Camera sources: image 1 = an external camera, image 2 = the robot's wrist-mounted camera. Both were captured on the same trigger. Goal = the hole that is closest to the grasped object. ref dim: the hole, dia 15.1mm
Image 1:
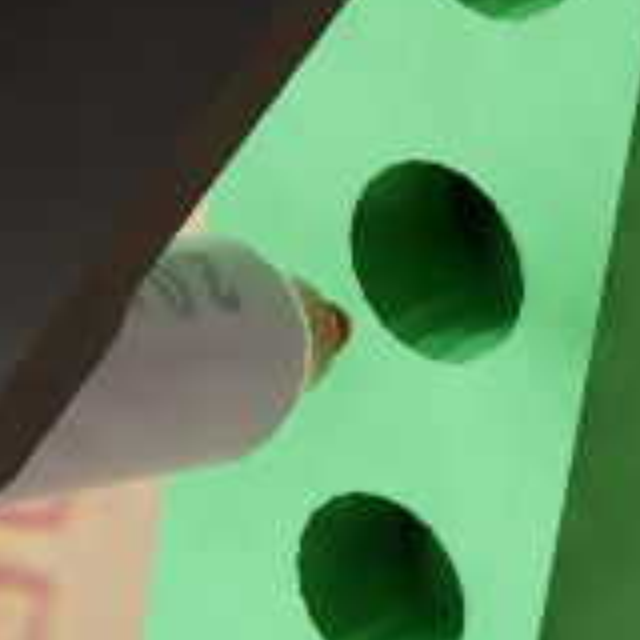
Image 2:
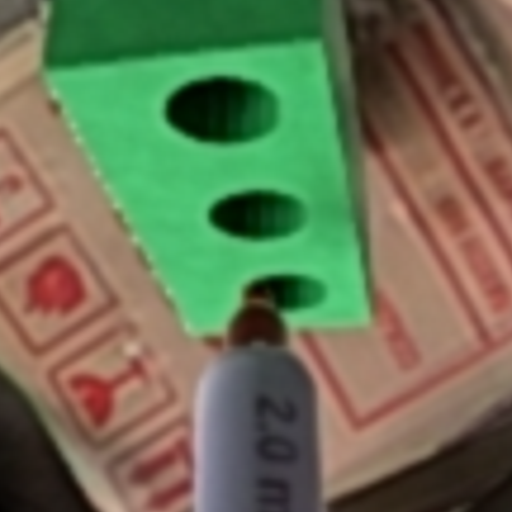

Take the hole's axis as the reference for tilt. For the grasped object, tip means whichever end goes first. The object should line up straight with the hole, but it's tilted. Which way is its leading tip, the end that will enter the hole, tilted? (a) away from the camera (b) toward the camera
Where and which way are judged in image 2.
a

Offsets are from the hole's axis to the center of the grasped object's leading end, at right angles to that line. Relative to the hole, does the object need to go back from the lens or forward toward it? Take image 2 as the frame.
Forward toward the lens, 1.9 mm.

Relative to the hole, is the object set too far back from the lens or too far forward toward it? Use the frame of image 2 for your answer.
Too far back from the lens, 1.9 mm.

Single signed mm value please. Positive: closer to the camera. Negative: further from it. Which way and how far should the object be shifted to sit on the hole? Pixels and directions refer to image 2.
1.9
